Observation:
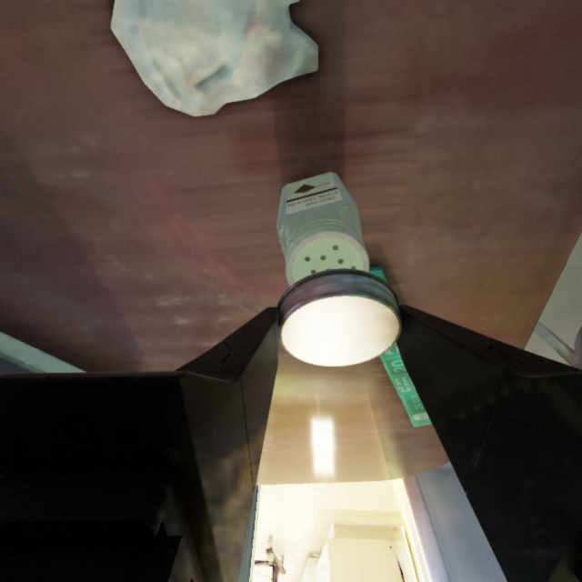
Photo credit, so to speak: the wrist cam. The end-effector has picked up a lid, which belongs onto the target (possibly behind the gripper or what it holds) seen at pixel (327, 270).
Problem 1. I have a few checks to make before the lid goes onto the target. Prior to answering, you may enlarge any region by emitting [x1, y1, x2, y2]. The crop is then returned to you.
[220, 180, 460, 420]
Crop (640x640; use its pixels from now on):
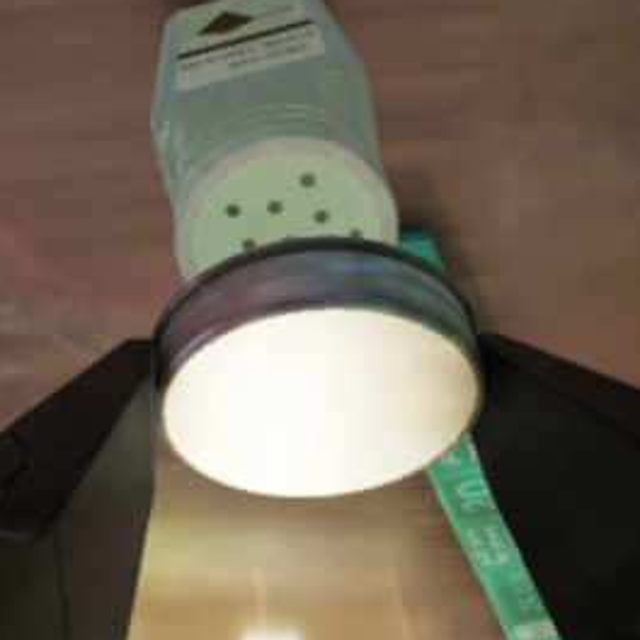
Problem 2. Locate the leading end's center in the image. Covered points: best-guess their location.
x=309, y=354
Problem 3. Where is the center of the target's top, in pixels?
x=287, y=240
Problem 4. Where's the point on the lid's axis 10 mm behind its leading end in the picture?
x=316, y=412
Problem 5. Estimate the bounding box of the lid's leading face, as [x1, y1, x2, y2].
[150, 233, 474, 444]
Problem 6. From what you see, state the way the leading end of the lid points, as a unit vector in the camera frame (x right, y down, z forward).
[0.02, -0.71, 0.70]
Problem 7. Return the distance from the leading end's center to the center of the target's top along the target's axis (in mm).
31.4 mm
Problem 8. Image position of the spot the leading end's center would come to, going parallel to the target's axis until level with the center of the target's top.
x=287, y=245
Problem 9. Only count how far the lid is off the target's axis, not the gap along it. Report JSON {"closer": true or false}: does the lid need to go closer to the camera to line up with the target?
{"closer": true}
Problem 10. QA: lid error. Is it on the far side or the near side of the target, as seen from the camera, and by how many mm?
Far side, 0.8 mm
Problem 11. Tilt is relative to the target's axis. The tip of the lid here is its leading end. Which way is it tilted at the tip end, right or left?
right
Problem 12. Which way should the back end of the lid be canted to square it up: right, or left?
It should be canted right.
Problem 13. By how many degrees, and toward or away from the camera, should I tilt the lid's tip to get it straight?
12 degrees, away from the camera.
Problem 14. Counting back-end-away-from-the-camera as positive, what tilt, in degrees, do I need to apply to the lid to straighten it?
-12 degrees
